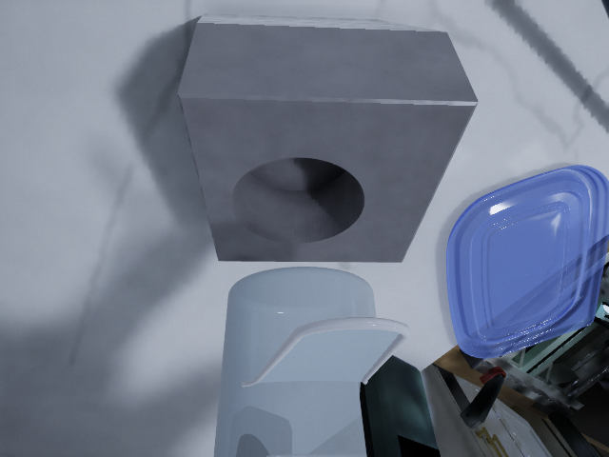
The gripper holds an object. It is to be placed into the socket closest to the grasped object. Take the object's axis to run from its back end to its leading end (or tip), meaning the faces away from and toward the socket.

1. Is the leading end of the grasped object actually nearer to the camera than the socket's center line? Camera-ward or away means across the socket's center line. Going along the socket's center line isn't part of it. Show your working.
Leading end at (300, 289), socket at (298, 206)
Gap along the axis ≈ 31.5 mm
Pushed straight in, it lands at (299, 211)
Its miss has a component of 5.8 px further from the camera
Scale that way ≈ 1.73 px/mm
Offset = 5.8 / 1.73 = 3.4 mm
Answer: No

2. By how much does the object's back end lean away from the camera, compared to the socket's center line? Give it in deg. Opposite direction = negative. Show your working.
If it were straight, the object would be seen about 63° from end-on
It's seen about 72° from end-on
Its back end leans 72 - 63 = 9° further from the camera, so its leading end points nearer to the camera
Answer: 9

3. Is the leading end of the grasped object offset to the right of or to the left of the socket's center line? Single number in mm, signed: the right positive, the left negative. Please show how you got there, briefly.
Leading end at (300, 289), socket at (298, 206)
Gap along the axis ≈ 31.5 mm
Pushed straight in, it lands at (299, 211)
Its miss has a component of 1.4 px to the right
Scale that way ≈ 2.76 px/mm
Offset = 1.4 / 2.76 = 0.5 mm
Answer: 0.5
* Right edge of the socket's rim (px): (364, 205)
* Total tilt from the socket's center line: 9°
